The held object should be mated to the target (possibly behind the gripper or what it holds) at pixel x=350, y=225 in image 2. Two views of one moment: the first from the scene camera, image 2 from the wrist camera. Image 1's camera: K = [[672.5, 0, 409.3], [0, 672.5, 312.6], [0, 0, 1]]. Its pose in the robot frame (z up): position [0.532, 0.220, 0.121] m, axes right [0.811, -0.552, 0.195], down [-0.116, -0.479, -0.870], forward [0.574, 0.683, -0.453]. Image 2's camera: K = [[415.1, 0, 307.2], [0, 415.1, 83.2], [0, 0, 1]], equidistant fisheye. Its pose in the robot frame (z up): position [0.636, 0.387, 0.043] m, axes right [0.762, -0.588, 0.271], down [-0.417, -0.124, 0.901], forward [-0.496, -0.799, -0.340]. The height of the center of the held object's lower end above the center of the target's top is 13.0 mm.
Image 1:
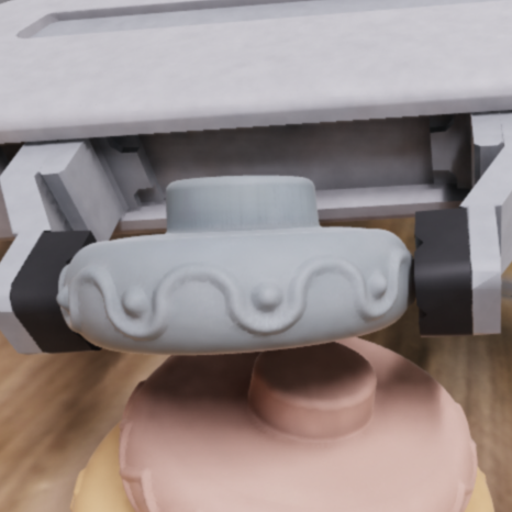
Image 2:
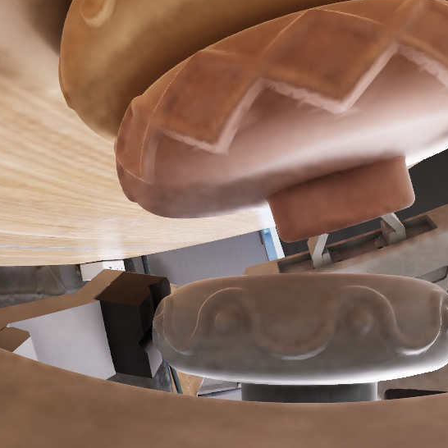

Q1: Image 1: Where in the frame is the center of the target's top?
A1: [317, 366]
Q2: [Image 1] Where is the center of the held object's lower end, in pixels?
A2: [252, 329]
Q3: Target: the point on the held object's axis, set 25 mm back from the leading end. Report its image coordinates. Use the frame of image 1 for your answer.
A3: [242, 191]
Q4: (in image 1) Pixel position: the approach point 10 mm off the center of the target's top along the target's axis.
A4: [323, 325]
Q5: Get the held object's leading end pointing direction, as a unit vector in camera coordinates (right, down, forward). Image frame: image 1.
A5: [0.04, 0.99, 0.13]
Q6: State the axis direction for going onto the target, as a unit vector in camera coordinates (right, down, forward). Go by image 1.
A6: [-0.20, 0.87, 0.45]
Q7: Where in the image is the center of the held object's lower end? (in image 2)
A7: [308, 299]
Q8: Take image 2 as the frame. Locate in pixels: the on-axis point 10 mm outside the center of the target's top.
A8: [365, 276]
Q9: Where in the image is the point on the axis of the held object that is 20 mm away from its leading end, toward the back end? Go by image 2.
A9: [309, 392]
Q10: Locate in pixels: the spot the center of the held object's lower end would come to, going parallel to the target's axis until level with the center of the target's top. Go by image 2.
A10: [291, 241]
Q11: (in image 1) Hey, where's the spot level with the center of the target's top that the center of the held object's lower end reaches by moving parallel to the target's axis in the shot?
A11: [246, 387]
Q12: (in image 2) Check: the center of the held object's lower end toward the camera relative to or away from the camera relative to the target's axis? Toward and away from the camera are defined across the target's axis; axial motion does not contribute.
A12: away
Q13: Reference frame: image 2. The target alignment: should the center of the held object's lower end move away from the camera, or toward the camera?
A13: toward
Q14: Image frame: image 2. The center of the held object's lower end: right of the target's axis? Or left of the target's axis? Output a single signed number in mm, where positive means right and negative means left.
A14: -11.9
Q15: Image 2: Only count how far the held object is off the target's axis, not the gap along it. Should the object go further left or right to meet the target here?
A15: right
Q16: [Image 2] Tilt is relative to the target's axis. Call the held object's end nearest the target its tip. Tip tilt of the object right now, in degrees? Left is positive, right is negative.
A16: -13.8°
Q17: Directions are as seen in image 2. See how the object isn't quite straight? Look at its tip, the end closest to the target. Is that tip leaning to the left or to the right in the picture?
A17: Right
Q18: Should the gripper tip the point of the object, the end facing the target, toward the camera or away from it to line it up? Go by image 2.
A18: Toward the camera
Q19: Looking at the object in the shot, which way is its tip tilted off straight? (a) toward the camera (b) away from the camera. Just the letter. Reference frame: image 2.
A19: b
